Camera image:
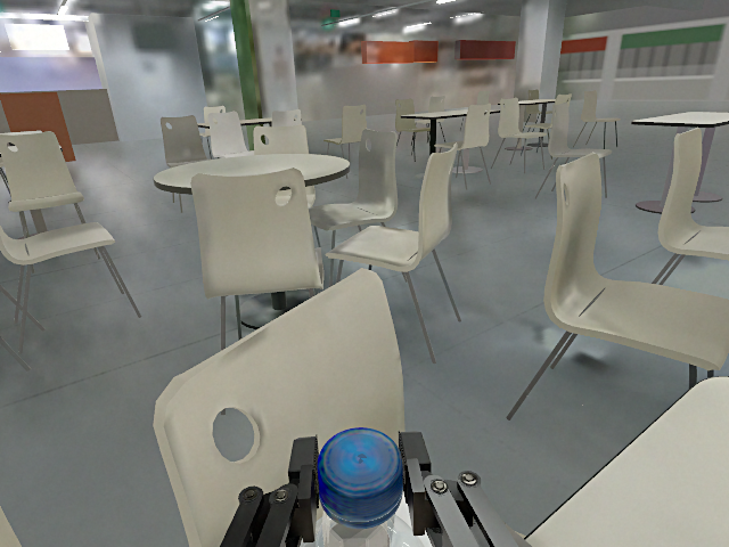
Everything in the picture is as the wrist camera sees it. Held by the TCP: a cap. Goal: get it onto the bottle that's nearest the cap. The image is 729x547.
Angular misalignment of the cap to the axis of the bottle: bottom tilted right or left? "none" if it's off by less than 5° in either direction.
none
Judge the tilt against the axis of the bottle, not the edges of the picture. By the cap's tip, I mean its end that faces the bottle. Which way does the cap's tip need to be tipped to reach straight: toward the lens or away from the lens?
Toward the lens, by 3°.
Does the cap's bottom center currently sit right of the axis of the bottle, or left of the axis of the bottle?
Right
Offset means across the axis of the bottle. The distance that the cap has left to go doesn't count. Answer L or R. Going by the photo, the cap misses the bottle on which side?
R
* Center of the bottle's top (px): [354, 511]
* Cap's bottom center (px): [360, 490]
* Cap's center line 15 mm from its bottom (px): [359, 461]
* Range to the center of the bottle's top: 19.5 cm
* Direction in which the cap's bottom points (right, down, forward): [0.02, 0.89, 0.45]
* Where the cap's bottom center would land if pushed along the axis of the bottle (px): [362, 510]
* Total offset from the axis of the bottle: 3 mm
